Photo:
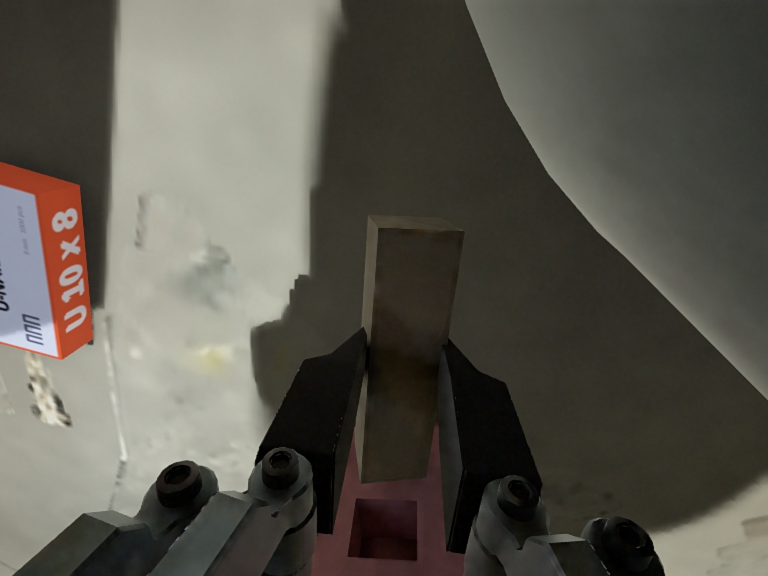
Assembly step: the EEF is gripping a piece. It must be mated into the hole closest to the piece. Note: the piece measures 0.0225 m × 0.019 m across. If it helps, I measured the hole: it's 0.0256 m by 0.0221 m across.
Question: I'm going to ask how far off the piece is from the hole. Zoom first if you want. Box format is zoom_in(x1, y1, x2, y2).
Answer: zoom_in(100, 106, 570, 576)
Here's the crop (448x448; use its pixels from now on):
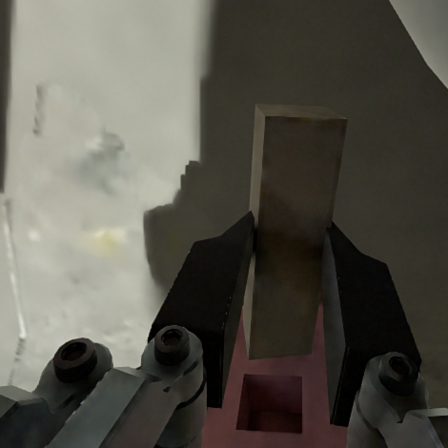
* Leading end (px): (275, 336)
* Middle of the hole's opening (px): (270, 401)
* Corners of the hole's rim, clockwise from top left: (244, 373), (302, 376), (302, 433), (235, 429)
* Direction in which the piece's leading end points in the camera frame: [-0.08, 0.93, 0.35]
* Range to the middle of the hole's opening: 17.0 cm
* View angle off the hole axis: 29°
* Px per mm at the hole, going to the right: 2.4
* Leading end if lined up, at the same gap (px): (265, 344)
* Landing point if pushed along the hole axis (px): (279, 392)
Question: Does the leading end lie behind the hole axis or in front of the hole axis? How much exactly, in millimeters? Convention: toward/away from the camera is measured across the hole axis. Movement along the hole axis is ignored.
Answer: Behind, 3 mm
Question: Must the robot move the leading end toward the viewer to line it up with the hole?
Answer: Yes
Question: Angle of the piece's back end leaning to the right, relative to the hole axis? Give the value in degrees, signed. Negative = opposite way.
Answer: +8
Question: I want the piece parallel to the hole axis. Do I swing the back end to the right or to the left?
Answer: Left
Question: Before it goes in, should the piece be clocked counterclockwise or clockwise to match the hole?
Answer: clockwise
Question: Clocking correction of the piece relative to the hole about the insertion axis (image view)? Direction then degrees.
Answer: CW 14 deg
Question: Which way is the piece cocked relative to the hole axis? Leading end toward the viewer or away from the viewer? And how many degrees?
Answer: Toward, 6°
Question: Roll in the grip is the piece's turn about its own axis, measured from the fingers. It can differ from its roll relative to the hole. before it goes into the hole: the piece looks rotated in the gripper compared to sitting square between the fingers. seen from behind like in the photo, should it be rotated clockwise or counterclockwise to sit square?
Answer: clockwise
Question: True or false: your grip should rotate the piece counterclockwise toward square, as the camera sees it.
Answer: False
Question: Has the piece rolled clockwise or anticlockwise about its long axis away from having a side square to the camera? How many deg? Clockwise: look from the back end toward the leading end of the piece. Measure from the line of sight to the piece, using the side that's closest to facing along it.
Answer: Anticlockwise, 15°
